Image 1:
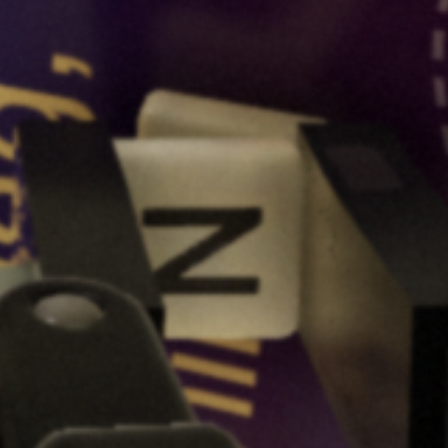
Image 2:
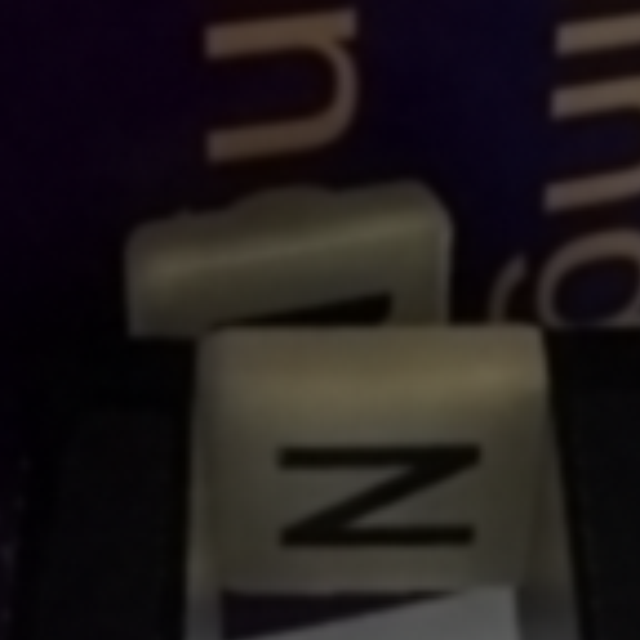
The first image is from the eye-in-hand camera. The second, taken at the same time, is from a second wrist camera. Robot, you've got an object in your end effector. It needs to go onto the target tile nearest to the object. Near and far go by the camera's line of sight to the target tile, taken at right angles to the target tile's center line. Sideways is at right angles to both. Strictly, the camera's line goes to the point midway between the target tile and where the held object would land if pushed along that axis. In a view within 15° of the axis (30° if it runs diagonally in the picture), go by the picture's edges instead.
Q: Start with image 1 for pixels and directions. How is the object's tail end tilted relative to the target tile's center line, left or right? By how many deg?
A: Right, 17°

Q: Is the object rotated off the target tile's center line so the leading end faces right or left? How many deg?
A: Left, 17°

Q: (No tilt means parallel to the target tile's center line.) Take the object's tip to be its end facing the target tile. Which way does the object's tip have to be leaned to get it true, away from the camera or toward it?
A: Toward

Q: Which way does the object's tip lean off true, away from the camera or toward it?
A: Away

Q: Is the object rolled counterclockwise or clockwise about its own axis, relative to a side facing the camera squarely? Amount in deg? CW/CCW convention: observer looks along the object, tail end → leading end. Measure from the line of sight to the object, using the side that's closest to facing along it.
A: Clockwise, 19°

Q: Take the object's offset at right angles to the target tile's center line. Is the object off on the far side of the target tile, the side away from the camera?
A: No

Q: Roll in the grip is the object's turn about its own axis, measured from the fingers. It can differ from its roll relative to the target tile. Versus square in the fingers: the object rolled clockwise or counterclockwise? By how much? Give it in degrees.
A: Counterclockwise, 1°
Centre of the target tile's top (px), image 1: (227, 208)
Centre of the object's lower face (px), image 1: (193, 229)
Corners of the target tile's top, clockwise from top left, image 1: (136, 107), (338, 145), (316, 307), (124, 265)
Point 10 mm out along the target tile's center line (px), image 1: (209, 268)
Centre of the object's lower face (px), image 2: (374, 440)
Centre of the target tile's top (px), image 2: (303, 371)
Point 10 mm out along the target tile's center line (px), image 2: (361, 470)
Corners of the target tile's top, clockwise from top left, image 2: (138, 260), (459, 206), (446, 465), (152, 525)
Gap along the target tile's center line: 6.2 mm
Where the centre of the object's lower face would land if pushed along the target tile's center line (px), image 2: (338, 381)
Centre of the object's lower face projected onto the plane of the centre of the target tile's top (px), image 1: (205, 193)

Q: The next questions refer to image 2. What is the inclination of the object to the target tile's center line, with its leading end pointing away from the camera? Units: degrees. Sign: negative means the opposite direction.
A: -2

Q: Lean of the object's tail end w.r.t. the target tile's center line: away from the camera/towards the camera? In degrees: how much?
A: Away, 2°

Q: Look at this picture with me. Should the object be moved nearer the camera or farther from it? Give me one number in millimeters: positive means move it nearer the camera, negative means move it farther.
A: +2.1 mm

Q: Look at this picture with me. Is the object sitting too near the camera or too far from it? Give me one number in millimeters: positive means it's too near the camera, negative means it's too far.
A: -2.1 mm
